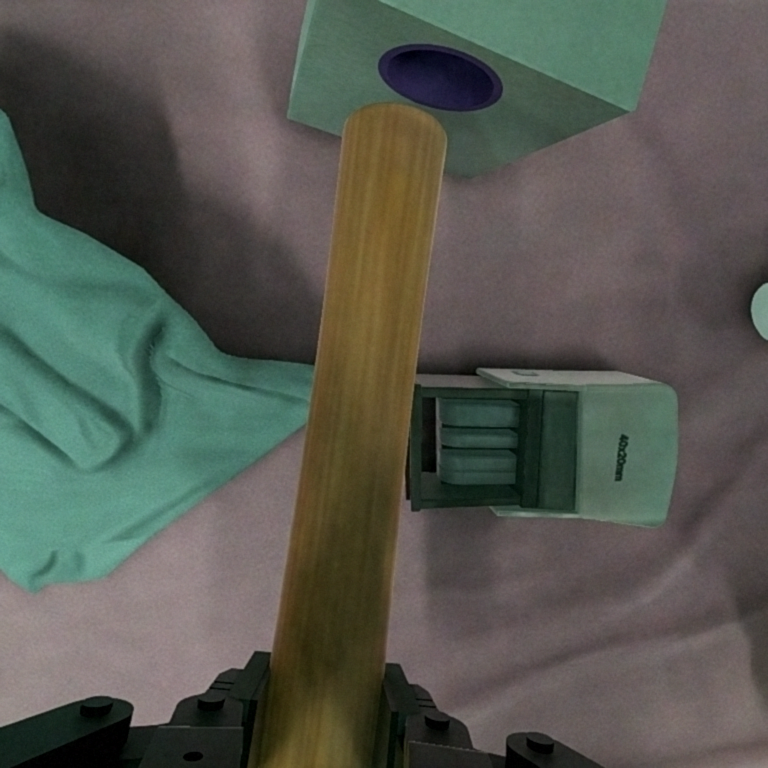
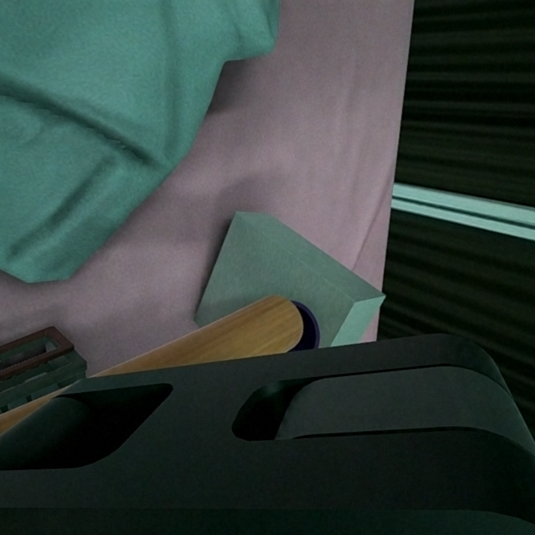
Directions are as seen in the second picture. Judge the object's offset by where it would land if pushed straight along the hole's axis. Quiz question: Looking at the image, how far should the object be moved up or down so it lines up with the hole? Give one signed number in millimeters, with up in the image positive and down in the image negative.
-7 mm
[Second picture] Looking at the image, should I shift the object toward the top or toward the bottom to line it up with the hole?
Shift it toward the bottom of the image.
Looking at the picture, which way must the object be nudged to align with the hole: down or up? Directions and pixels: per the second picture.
Down
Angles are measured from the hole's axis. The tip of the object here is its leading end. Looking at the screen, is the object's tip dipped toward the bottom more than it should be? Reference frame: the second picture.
No
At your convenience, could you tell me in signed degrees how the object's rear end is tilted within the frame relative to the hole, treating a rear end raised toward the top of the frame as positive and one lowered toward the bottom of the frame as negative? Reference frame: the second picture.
-10°
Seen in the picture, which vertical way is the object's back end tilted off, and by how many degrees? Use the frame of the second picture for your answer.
Down, 10°
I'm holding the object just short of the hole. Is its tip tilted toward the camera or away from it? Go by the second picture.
Away from the camera.
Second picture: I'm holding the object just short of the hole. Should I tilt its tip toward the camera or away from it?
Toward the camera.
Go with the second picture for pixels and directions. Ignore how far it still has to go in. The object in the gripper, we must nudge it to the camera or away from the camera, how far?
Away from the camera, 5 mm.
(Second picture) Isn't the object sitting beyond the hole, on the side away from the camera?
No
